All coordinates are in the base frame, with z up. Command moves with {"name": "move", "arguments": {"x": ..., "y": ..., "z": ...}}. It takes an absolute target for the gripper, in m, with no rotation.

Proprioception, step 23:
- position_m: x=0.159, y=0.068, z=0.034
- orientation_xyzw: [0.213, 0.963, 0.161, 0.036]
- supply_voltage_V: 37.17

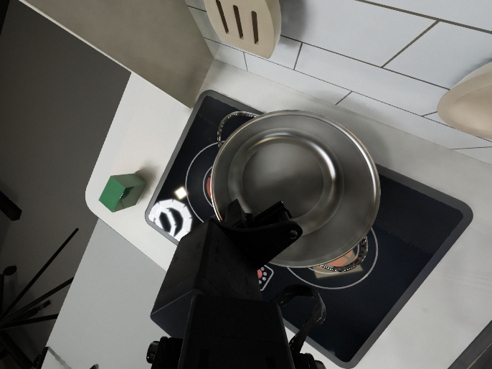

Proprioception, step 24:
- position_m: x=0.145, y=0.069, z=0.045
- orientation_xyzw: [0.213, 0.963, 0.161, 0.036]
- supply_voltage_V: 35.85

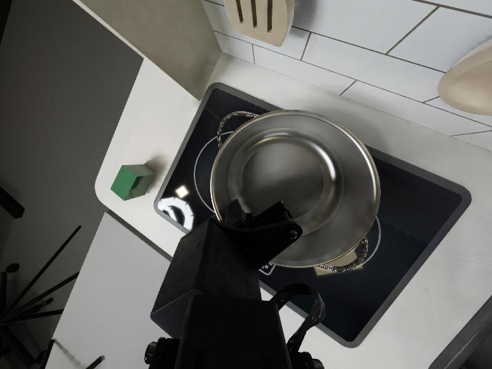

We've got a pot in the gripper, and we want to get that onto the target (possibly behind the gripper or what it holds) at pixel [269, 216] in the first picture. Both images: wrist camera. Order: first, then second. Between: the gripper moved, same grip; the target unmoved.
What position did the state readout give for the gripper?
x=0.145, y=0.069, z=0.045
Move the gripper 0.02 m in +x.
{"name": "move", "arguments": {"x": 0.165, "y": 0.069, "z": 0.045}}
